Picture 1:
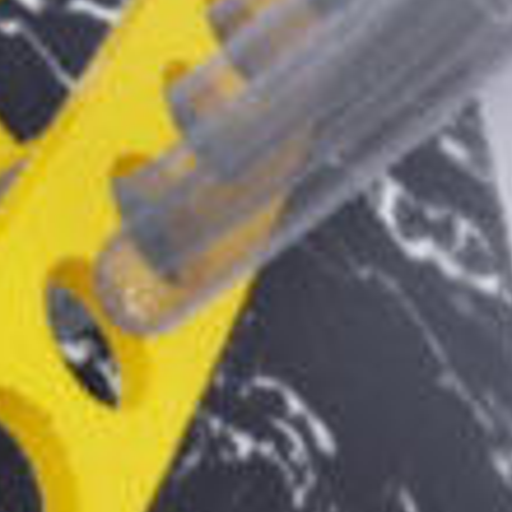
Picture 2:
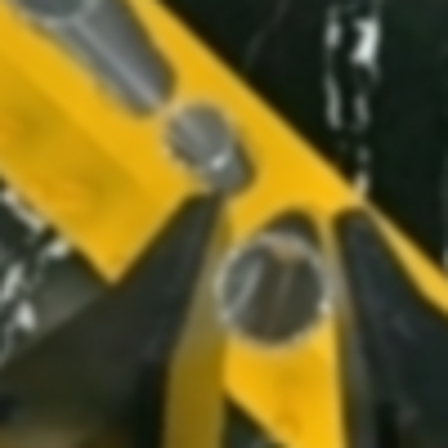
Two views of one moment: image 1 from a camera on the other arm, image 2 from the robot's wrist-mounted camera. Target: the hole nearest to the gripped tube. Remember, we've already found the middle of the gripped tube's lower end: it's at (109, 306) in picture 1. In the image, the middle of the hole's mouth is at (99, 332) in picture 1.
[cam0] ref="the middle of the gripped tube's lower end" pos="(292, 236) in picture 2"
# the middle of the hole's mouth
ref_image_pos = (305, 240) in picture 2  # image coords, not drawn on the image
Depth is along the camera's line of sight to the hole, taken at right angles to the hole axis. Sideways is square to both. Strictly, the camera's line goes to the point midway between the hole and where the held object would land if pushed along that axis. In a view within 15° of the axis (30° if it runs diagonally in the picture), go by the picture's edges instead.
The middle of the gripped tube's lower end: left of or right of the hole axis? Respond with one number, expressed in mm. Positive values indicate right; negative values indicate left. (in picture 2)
-3
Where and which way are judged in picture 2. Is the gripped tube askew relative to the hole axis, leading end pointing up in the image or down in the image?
up
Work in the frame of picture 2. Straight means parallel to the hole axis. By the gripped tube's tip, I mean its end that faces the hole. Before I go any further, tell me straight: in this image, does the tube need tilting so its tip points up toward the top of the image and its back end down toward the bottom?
No
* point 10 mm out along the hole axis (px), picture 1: (149, 299)
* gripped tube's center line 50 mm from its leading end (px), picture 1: (358, 107)
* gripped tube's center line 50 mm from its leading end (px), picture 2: (289, 246)
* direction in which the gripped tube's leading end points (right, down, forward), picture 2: [-0.02, -0.03, 1.00]
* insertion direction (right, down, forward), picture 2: [-0.03, 0.03, 1.00]
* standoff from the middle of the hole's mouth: 2 mm
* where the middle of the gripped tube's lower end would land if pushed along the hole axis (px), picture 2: (293, 236)
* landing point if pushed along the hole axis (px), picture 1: (101, 311)
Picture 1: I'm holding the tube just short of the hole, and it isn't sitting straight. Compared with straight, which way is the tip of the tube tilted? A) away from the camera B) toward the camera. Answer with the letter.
A
